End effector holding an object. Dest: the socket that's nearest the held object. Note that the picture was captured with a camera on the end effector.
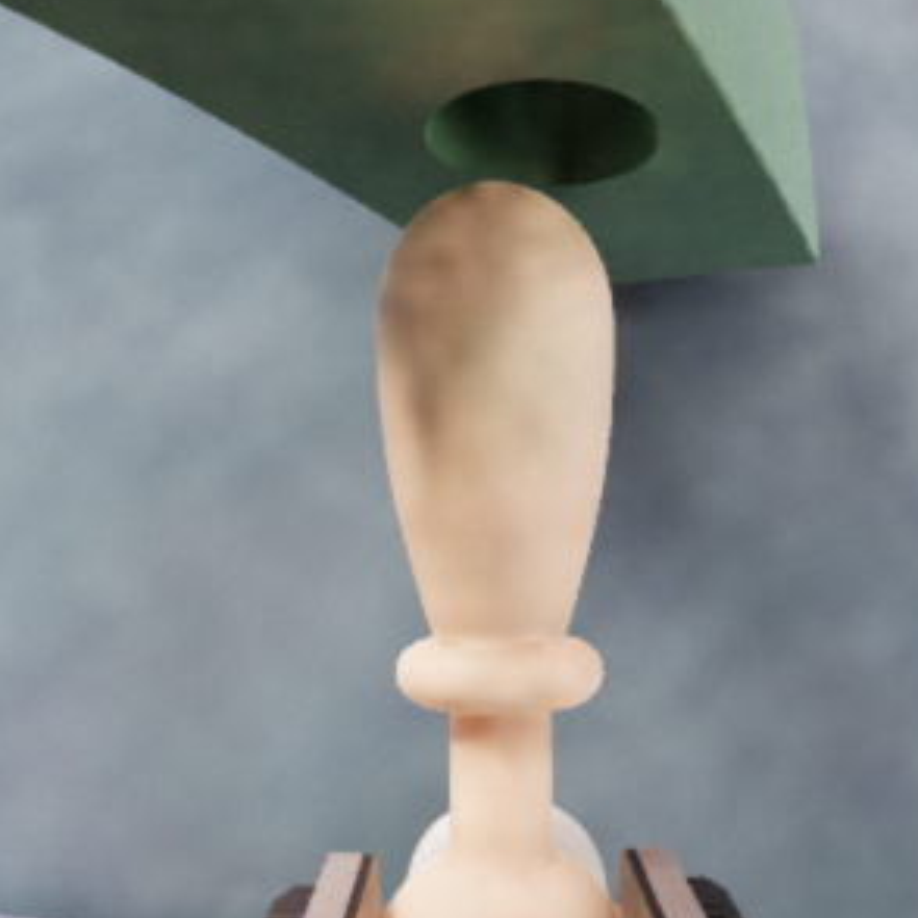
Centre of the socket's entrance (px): [543, 138]
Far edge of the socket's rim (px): [540, 186]
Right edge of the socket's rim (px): [660, 142]
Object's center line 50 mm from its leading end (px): [497, 549]
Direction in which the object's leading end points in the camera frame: [-0.01, -0.98, -0.19]
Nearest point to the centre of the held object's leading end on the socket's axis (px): [543, 195]
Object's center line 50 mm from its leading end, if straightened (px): [488, 547]
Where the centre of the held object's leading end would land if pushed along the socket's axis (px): [492, 127]
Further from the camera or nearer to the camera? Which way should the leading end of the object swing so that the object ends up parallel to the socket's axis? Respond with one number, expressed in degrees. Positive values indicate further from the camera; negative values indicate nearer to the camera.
8
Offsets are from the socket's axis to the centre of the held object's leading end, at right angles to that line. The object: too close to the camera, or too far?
Too close
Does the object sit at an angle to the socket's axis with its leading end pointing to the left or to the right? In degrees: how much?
Left, 1°
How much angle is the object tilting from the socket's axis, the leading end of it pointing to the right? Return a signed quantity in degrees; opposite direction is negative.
-1
